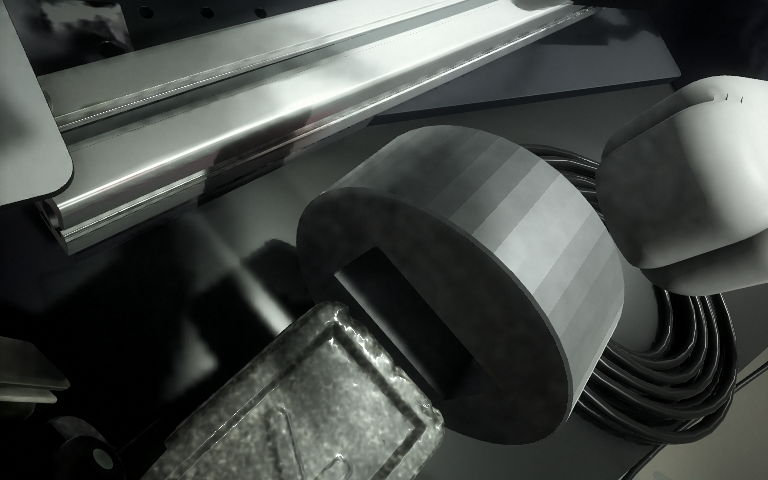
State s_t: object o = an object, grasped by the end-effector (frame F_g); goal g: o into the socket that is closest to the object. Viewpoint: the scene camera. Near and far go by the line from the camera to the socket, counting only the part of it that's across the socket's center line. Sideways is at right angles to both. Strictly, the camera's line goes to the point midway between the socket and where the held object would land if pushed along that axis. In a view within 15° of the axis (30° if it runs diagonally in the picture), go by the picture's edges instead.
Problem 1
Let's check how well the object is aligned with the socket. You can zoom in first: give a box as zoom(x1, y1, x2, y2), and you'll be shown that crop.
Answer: zoom(100, 40, 540, 480)
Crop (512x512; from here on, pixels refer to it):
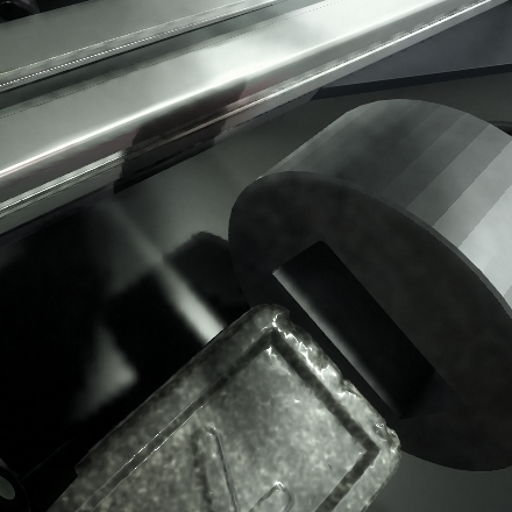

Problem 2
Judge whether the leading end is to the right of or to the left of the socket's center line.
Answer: Left

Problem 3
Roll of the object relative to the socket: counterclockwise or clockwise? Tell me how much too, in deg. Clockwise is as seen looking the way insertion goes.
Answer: 3° counterclockwise

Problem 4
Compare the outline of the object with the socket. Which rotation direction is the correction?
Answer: Clockwise

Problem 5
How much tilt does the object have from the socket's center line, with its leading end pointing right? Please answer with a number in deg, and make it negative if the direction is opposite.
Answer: +1

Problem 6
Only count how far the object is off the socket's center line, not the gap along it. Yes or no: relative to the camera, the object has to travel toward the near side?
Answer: Yes

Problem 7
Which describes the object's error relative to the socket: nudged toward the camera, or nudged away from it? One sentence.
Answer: It's nudged away from the camera.

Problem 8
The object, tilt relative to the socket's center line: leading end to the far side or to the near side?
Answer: Near side
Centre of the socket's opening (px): (363, 336)
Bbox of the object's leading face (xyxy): [253, 296, 407, 436]
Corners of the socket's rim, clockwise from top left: (271, 272), (319, 235), (469, 409), (399, 419)
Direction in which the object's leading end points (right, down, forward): [0.65, -0.59, 0.48]
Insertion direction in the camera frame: [0.61, -0.56, 0.57]
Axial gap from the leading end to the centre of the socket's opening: 8.4 mm
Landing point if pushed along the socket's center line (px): (344, 350)
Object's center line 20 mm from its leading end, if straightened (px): (273, 431)
